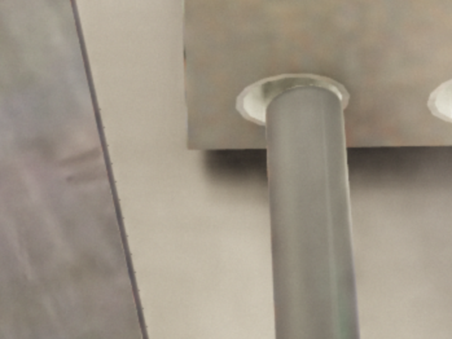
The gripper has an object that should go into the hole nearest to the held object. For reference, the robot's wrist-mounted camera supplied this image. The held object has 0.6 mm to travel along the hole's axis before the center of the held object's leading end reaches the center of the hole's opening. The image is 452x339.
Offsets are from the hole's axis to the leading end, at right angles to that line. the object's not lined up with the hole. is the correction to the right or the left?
to the left
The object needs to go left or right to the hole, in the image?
Left
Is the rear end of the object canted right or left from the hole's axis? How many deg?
right, 1°
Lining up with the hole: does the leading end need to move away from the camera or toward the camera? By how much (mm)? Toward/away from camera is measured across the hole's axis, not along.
away, 1.7 mm
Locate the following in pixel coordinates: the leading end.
(303, 98)
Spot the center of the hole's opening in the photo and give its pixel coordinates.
(292, 101)
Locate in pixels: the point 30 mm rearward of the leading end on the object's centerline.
(316, 285)
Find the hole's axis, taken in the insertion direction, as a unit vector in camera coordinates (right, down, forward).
[0.03, -0.90, 0.43]
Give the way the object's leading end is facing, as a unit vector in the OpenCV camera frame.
[0.02, -0.89, 0.45]
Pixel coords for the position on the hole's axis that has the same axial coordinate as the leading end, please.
(292, 105)
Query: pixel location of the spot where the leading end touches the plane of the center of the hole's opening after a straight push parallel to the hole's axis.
(303, 95)
